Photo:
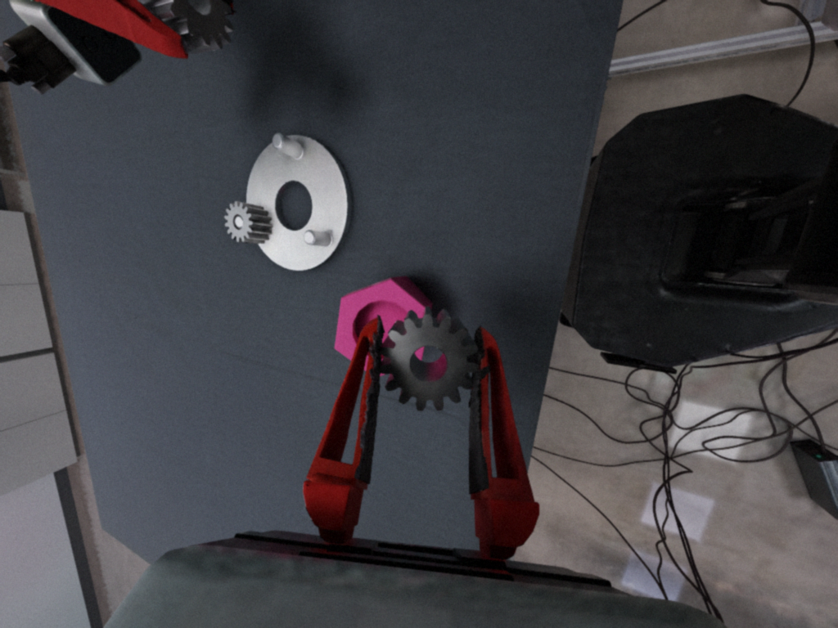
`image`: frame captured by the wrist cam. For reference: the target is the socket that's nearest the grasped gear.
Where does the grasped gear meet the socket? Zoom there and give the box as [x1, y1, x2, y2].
[320, 240, 500, 420]
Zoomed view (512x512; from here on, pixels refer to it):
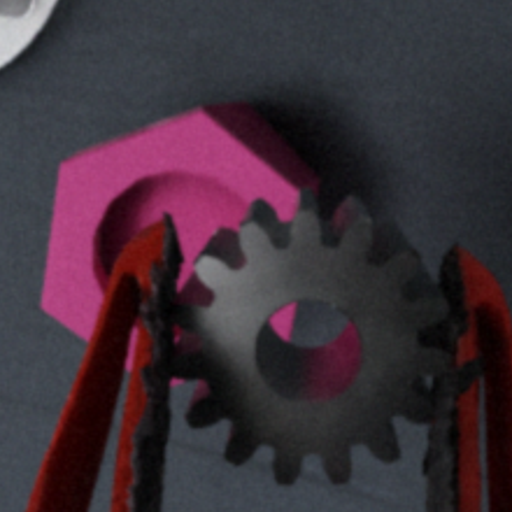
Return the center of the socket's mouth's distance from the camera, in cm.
21.3 cm
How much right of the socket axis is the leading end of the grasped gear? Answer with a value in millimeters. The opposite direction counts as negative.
23.7
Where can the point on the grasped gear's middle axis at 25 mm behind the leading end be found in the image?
[309, 351]
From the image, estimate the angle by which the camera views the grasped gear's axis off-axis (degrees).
15 degrees
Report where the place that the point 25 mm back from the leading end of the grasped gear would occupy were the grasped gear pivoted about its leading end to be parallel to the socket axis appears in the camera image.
[335, 356]
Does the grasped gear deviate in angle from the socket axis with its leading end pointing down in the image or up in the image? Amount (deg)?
down, 2 degrees
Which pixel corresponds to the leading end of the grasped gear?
[308, 306]
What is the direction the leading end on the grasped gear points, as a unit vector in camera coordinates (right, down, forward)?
[0.03, -0.14, 0.99]
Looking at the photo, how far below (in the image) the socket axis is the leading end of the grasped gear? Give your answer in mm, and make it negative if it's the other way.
-8.1
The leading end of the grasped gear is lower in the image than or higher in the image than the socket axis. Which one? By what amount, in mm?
higher, 8.1 mm
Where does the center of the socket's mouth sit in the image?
[179, 255]
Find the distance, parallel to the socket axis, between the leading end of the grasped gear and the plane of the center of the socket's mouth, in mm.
Unclear when looking along the axis: roughly 70 to 93 mm. A side view would help.
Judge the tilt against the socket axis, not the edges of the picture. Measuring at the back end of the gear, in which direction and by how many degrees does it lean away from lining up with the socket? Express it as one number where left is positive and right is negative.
+9°
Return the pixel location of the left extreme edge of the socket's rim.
[91, 258]
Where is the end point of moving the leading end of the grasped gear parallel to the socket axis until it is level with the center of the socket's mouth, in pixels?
[265, 224]
